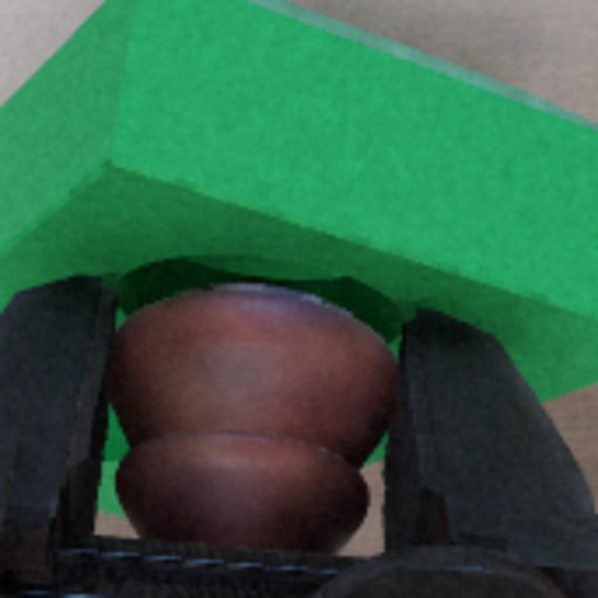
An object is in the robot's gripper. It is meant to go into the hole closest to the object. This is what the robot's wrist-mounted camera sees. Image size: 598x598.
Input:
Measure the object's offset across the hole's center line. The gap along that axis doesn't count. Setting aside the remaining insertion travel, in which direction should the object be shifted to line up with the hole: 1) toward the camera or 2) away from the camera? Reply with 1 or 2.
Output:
2
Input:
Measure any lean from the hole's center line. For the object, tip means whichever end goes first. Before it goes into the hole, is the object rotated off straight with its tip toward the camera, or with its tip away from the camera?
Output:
It's rotated with its tip away from the camera.
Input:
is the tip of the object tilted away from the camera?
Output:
yes
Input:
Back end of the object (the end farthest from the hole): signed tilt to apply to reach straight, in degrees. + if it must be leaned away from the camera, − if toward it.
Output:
6.1°
